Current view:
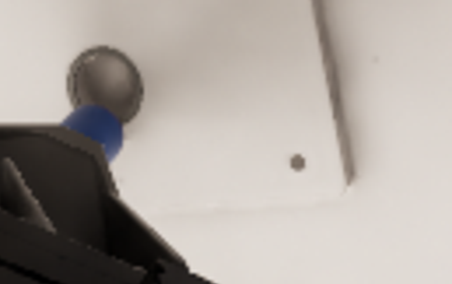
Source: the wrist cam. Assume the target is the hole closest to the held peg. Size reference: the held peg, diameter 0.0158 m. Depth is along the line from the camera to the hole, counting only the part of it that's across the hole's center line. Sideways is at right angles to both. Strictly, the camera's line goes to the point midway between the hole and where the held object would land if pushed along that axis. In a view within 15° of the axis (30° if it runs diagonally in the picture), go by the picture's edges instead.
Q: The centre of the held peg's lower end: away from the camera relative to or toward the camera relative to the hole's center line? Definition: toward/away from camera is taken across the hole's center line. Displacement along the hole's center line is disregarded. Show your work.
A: Leading end at (94, 134), hole at (104, 88)
Gap along the axis ≈ 5.8 mm
Pushed straight in, it lands at (103, 128)
Its miss has a component of 19.5 px away from the camera
Scale that way ≈ 3.5 px/mm
Offset = 19.5 / 3.5 = 5.6 mm
Answer: away

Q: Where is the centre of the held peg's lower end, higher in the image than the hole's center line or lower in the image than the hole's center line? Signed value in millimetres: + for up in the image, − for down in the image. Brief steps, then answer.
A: Leading end at (94, 134), hole at (104, 88)
Gap along the axis ≈ 5.8 mm
Pushed straight in, it lands at (103, 128)
Its miss has a component of 35.4 px down in the image
Scale that way ≈ 3.95 px/mm
Offset = 35.4 / 3.95 = 9.0 mm
Answer: -9.0

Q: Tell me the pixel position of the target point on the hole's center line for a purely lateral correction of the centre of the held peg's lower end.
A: (94, 92)
